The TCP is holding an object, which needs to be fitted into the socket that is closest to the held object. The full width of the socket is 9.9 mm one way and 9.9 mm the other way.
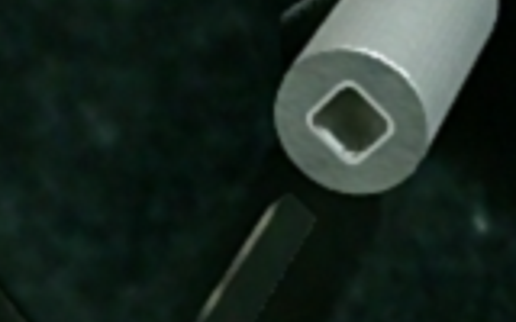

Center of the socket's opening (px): [350, 123]
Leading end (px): [292, 213]
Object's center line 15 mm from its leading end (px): [260, 264]
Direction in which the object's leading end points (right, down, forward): [0.30, -0.54, 0.79]
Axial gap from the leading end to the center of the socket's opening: 36.3 mm
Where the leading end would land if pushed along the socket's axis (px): [361, 105]
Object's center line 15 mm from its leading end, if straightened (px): [259, 265]
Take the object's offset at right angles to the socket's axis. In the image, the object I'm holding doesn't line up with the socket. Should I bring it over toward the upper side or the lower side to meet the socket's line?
lower
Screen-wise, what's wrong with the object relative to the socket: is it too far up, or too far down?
It's too far up on the screen.
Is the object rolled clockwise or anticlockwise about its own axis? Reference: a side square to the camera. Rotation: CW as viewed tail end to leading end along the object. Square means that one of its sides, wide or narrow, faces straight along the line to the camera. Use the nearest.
Clockwise
